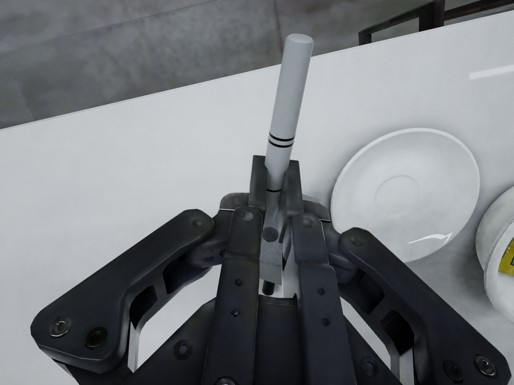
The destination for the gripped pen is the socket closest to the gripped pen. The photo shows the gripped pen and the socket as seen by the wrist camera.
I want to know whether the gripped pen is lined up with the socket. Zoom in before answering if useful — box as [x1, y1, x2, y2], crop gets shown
[210, 190, 310, 290]
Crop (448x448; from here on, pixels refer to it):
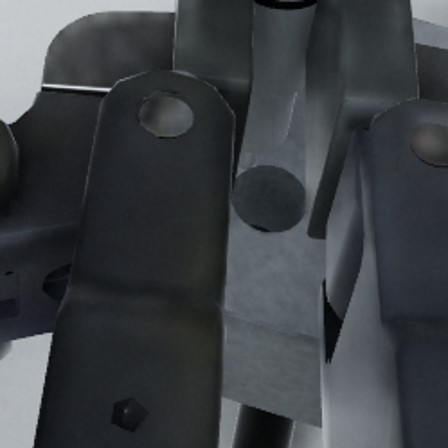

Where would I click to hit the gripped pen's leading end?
[244, 166]

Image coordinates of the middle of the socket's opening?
[269, 198]

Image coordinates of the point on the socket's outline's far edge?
[278, 166]

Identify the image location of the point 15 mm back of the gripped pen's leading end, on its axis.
[258, 84]

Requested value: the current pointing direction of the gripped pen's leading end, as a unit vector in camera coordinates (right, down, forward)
[-0.10, 0.74, 0.66]

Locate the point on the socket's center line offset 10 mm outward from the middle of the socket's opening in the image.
[281, 160]

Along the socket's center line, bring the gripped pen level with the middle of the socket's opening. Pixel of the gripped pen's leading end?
[237, 189]

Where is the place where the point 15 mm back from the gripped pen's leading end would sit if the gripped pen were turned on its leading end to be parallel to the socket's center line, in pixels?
[262, 103]

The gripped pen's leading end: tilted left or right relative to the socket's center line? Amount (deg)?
4.4° right

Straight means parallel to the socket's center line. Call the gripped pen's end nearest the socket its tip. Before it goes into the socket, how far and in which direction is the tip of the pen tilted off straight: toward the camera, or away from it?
10.2° toward the camera

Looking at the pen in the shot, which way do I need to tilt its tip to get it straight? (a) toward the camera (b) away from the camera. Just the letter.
b

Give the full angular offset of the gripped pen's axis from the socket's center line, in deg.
11.2
